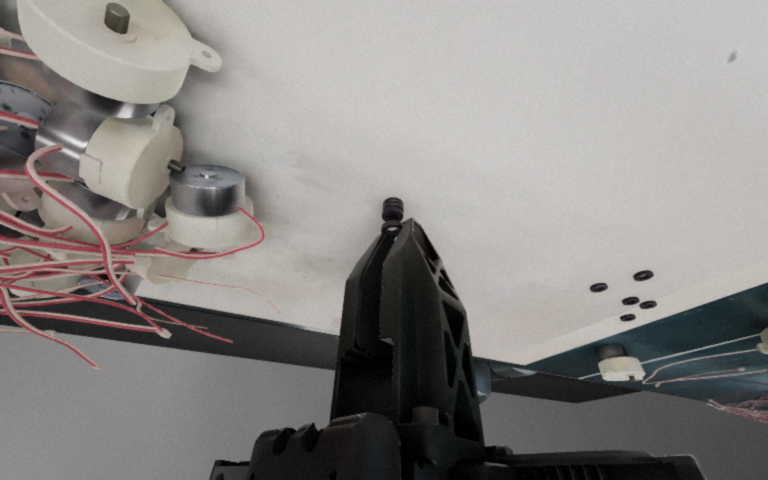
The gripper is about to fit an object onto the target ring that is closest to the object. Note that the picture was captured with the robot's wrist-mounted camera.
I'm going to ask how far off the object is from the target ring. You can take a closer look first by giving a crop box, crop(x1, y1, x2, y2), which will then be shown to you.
crop(350, 170, 450, 270)
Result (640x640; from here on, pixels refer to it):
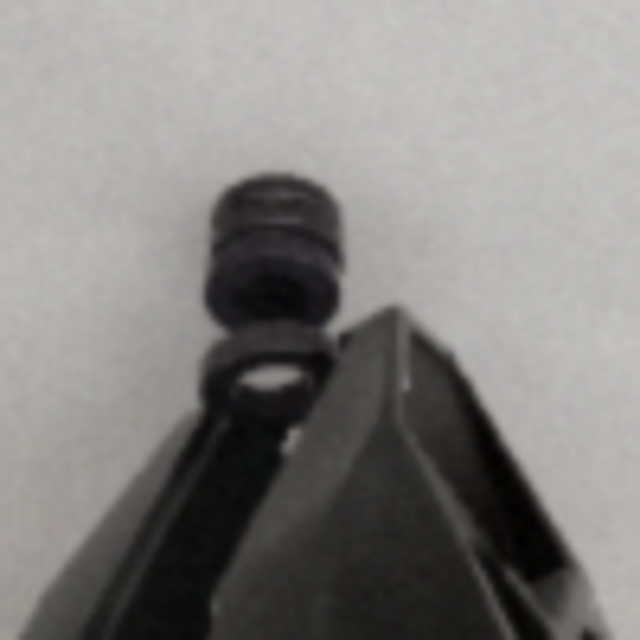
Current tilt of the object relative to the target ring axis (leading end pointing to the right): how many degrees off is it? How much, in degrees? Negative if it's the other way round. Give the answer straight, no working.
-6.1
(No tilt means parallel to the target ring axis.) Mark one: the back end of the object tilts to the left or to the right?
right
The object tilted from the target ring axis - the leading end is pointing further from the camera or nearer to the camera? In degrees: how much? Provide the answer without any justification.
nearer, 3.7°
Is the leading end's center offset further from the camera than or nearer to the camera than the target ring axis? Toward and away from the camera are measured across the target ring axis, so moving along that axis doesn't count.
nearer
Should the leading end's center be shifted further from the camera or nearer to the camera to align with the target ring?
further
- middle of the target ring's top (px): [271, 300]
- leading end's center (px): [270, 364]
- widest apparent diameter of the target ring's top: 138 px
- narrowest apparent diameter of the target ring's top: 92 px
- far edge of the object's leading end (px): [269, 407]
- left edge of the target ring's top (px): [202, 299]
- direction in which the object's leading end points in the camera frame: [-0.08, -0.83, 0.55]
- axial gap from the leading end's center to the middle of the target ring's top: 10 mm
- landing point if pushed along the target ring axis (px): [272, 255]
